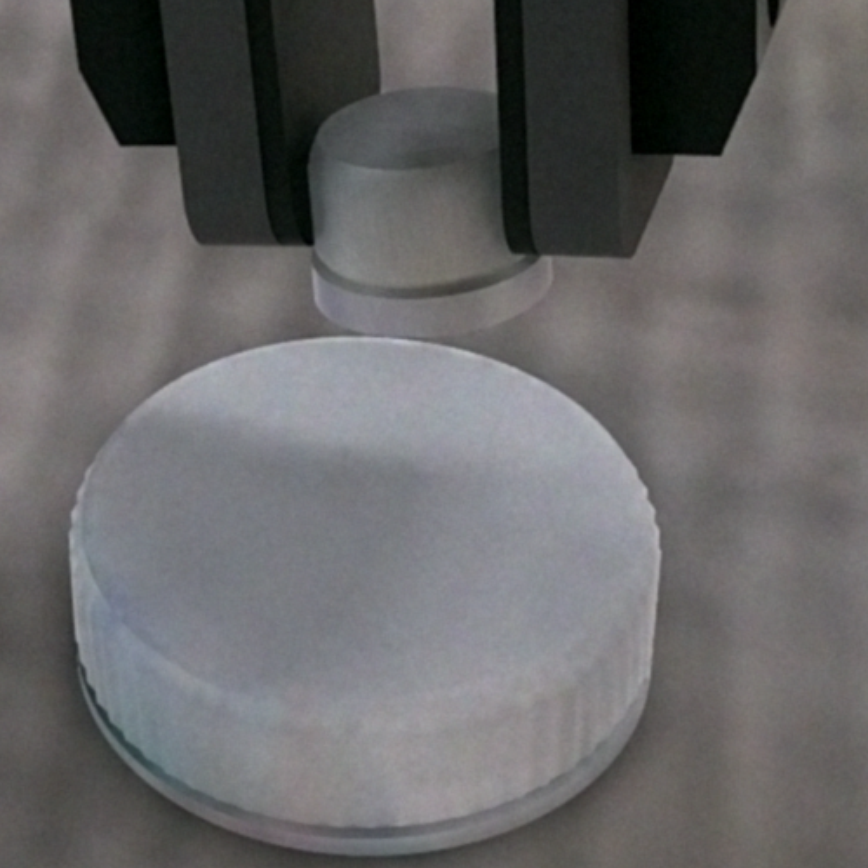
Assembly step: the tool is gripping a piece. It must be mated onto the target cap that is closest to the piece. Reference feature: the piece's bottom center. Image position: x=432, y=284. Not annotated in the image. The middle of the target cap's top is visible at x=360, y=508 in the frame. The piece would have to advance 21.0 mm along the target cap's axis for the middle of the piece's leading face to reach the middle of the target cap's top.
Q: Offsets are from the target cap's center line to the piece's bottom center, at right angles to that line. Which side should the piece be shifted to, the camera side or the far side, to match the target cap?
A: The far side, 2.7 mm.

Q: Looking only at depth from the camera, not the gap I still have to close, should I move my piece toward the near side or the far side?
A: Toward the far side.
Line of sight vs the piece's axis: 64°
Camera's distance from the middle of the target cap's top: 22.0 cm
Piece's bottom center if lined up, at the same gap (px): x=367, y=255

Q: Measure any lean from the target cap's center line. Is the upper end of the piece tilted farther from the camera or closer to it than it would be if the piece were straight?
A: farther

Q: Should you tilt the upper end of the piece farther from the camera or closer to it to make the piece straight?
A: closer
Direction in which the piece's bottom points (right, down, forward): [0.18, 0.87, 0.47]

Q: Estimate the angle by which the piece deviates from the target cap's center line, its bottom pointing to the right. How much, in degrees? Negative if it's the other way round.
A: 7

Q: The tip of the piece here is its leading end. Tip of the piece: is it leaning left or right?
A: Right.

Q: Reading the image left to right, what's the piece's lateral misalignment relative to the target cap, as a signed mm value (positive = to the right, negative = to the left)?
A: +4.0 mm
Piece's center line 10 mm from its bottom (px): x=418, y=133
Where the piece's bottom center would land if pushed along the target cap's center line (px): x=421, y=539
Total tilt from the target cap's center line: 14°
